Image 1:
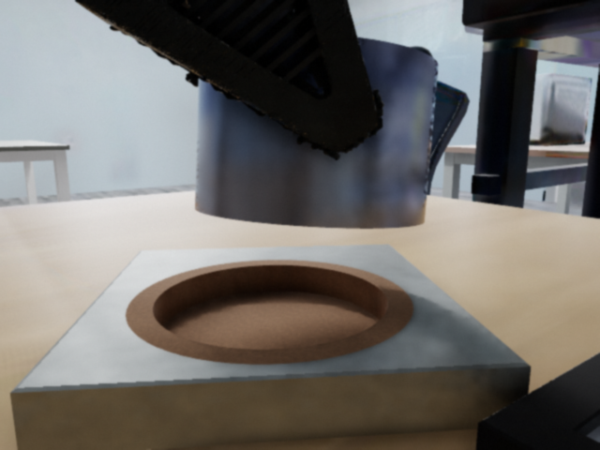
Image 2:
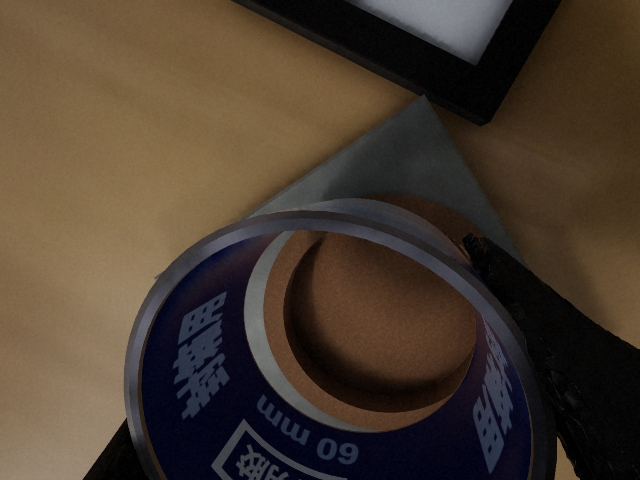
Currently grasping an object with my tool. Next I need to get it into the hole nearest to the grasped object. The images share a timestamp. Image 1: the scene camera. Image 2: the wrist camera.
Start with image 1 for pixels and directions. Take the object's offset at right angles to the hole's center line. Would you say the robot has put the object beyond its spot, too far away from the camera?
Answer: Yes
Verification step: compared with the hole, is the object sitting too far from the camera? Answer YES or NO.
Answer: YES
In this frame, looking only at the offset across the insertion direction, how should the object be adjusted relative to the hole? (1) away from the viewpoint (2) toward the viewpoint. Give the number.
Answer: 2
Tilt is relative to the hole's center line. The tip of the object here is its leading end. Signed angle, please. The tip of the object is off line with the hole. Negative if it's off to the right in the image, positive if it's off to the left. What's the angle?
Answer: 3°
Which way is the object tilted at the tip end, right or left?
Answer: Left
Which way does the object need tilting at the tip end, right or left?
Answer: Right
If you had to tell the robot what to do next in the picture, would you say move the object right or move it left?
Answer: I'd say move it left.
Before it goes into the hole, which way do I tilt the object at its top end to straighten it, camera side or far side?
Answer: Camera side
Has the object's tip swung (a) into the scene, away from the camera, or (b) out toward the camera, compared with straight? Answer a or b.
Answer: b
